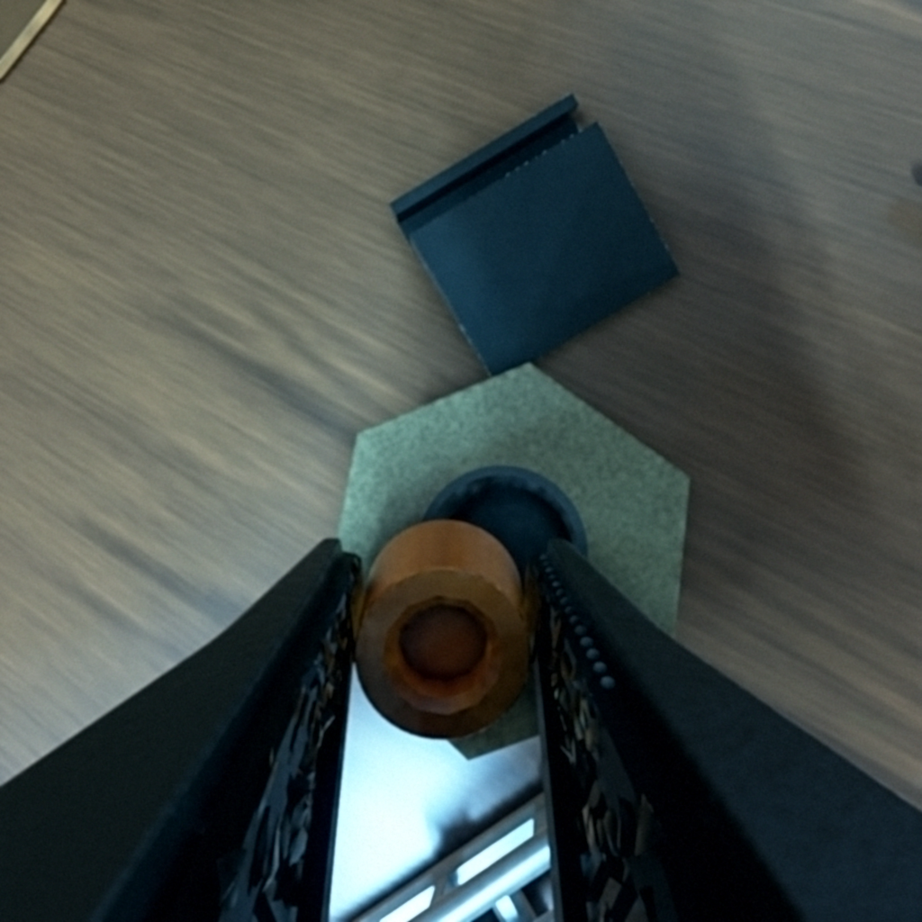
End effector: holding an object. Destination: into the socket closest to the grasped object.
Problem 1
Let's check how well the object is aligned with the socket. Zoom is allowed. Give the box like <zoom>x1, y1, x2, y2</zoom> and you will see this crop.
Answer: <zoom>200, 420, 640, 860</zoom>
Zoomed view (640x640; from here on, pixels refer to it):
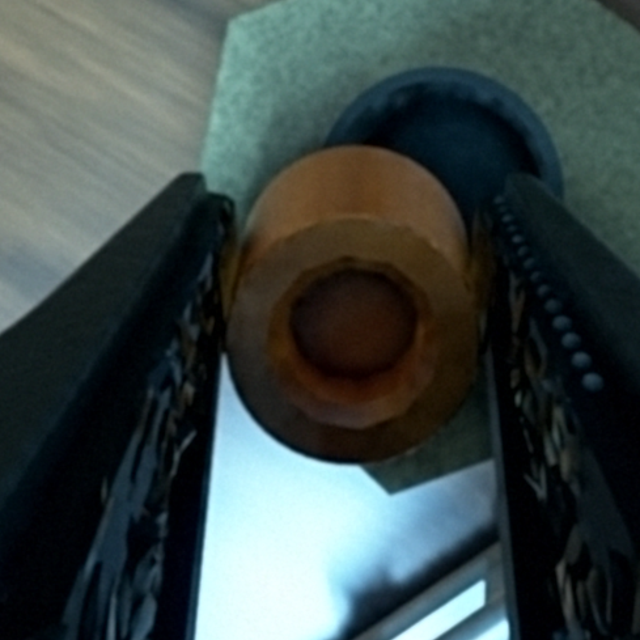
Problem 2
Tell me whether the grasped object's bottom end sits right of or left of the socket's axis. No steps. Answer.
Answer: Left
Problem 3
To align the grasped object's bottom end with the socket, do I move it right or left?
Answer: Right
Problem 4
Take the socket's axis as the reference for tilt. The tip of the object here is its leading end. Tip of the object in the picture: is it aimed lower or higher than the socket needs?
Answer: higher
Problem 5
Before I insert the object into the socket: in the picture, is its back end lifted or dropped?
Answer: Dropped
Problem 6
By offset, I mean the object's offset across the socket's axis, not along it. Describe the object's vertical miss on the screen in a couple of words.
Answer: Too far down
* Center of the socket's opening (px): (436, 188)
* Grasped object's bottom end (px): (354, 258)
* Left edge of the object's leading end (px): (241, 263)
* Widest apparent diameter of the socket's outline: 223 px
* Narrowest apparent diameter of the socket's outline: 219 px
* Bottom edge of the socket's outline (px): (438, 303)
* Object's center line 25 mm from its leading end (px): (353, 330)
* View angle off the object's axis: 16°
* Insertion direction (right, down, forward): [0.14, 0.20, 0.97]
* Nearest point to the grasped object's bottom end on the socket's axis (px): (432, 186)
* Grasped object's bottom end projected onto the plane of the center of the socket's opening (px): (363, 256)
